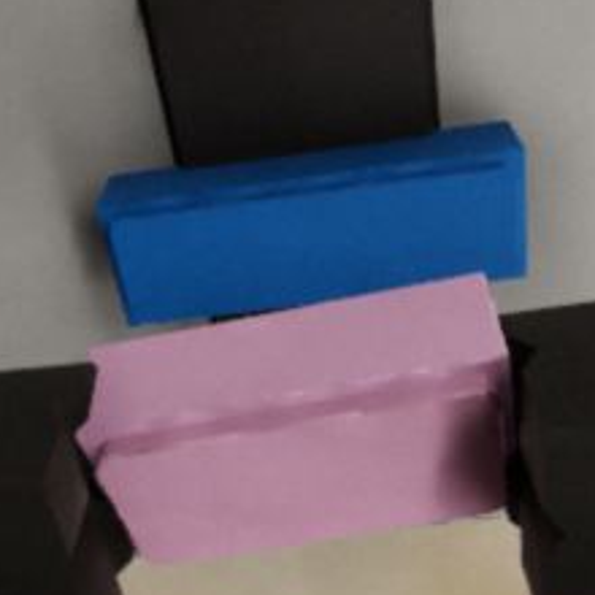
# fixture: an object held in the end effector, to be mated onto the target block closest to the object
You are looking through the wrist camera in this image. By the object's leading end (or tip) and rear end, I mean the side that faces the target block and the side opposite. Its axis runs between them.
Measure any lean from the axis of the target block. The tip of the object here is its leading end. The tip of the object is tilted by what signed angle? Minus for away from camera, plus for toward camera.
+10°
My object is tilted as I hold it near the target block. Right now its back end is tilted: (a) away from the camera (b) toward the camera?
a
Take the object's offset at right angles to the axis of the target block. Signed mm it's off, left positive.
2 mm
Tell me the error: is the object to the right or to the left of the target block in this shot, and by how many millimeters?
To the left, 2 millimeters
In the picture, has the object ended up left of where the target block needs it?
Yes
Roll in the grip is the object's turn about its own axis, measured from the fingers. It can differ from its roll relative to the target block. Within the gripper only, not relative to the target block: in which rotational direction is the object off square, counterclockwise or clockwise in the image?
Counterclockwise
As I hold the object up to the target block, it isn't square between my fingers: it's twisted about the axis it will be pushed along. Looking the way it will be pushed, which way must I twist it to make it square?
Clockwise
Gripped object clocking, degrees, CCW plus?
+5°
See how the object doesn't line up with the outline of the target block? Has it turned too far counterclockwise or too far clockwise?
counterclockwise
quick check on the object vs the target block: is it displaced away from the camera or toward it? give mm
toward the camera, 2 mm
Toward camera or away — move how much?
2 mm away from the camera.
